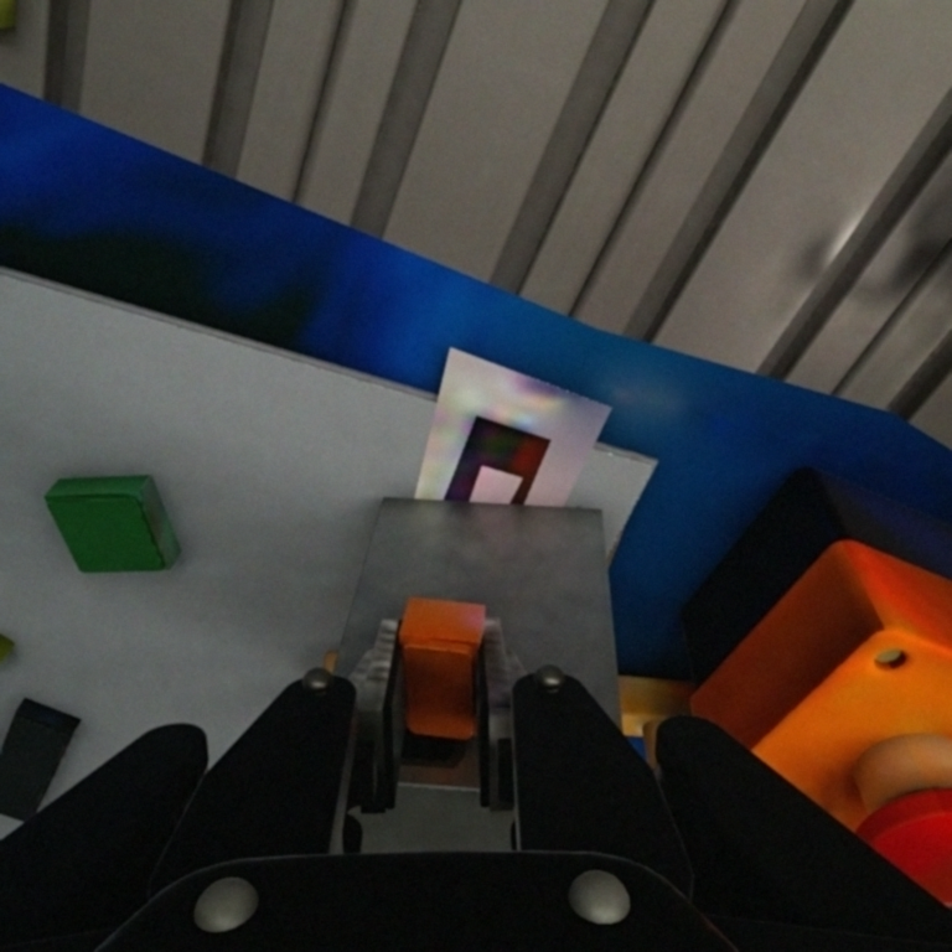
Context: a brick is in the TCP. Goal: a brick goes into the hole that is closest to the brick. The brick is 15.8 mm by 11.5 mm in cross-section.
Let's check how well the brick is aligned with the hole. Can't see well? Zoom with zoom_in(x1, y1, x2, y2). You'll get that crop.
zoom_in(340, 550, 580, 790)
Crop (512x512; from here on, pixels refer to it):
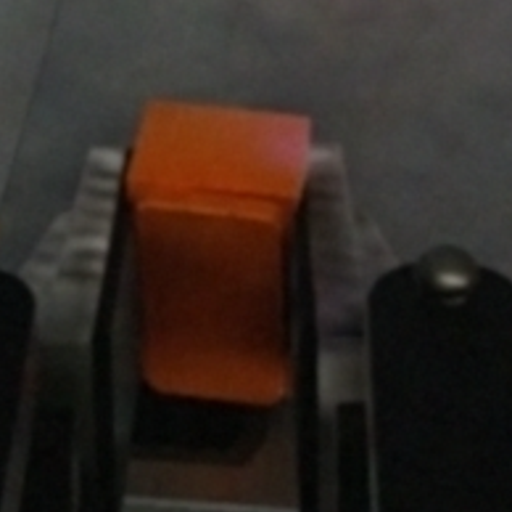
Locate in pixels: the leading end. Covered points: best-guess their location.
(223, 357)
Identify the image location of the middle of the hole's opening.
(152, 376)
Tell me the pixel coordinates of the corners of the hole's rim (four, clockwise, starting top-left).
(68, 306), (258, 319), (243, 451), (38, 436)
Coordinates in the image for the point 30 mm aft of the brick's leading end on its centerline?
(217, 167)
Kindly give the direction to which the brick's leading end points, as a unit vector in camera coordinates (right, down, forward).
[-0.01, 0.78, 0.62]
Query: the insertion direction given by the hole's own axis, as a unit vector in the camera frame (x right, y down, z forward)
[-0.01, 0.82, 0.57]
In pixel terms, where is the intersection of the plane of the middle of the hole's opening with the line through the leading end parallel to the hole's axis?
(223, 375)
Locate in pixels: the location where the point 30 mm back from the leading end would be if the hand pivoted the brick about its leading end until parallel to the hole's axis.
(220, 150)
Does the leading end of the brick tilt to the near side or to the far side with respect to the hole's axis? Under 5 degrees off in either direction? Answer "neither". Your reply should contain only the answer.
neither
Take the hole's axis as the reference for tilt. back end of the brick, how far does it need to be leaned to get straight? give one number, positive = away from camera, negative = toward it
+4°
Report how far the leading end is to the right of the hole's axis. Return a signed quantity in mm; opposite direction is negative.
+7.5
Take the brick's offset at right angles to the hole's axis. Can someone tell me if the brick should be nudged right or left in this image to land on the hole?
It should be nudged left.
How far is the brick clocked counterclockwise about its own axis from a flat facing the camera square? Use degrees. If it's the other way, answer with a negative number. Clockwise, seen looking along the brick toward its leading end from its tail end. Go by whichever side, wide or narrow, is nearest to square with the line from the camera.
-11
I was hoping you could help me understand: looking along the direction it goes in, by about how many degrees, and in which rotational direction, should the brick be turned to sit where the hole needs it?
3° counterclockwise
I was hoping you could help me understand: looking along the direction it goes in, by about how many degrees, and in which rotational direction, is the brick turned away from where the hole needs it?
3° clockwise
